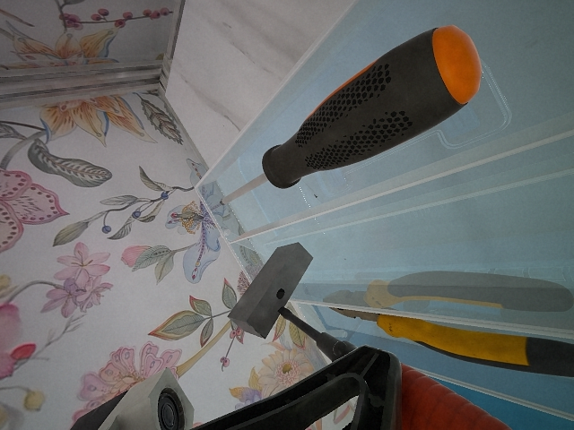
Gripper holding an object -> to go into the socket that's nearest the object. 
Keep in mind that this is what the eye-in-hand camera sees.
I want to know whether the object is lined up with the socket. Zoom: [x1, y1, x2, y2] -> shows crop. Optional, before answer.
[250, 240, 350, 340]
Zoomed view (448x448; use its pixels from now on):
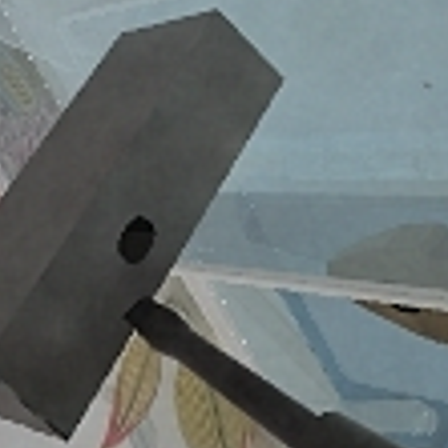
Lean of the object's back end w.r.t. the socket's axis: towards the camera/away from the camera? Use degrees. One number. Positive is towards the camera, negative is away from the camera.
6.1
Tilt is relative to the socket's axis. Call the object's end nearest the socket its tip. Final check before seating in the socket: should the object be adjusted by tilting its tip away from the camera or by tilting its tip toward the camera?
It should be adjusted by tilting its tip 6.1° toward the camera.
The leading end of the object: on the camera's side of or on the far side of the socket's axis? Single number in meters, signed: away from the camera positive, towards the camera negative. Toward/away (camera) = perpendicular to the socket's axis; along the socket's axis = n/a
-0.001
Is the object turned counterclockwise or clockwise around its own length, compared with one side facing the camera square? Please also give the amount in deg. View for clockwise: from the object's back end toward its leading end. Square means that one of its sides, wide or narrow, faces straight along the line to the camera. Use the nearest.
Hard to tell from this view: probably between 38.0 deg clockwise and 9.0 deg clockwise. I'd look again from closer, or from another side.
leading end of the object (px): (133, 307)
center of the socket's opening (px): (136, 240)
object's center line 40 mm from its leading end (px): (280, 415)
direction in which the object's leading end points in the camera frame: [-0.43, 0.06, 0.90]
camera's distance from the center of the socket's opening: 16.7 cm
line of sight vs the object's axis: 29.2 deg
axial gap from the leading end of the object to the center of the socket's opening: 0.002 m
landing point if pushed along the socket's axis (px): (125, 306)
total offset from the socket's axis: 0.009 m
